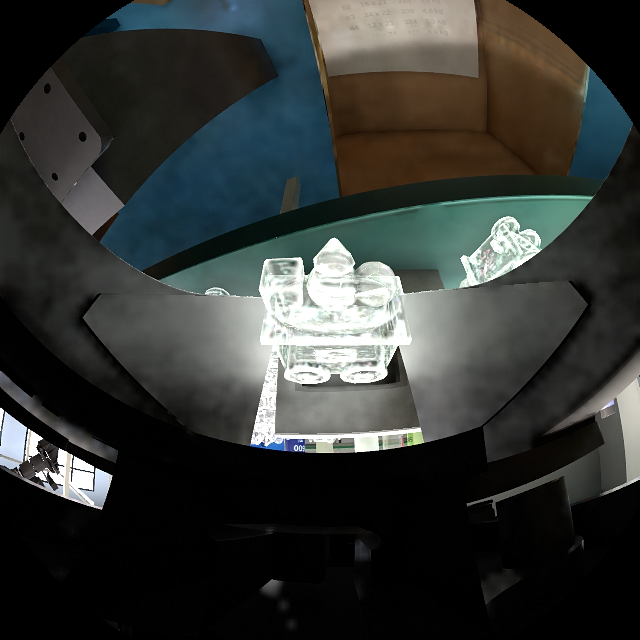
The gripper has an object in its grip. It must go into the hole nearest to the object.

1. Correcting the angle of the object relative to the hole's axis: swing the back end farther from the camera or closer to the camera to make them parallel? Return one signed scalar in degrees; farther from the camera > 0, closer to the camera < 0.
-1.3
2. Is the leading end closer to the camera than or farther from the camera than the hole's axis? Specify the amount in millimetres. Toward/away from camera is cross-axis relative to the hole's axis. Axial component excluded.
2 mm closer
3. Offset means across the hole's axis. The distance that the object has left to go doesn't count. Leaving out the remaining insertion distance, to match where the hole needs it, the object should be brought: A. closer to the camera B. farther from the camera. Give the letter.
B
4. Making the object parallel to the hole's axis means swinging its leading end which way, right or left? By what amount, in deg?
0.1 degrees left
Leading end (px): (335, 354)
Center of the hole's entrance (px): (349, 353)
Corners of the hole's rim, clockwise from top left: (303, 326), (392, 322), (401, 383), (301, 387)
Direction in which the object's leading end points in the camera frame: [0.08, 0.53, 0.85]
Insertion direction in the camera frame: [0.08, 0.51, 0.86]
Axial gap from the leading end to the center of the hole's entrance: 4 mm
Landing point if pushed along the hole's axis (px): (335, 357)
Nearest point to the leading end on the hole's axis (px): (350, 350)
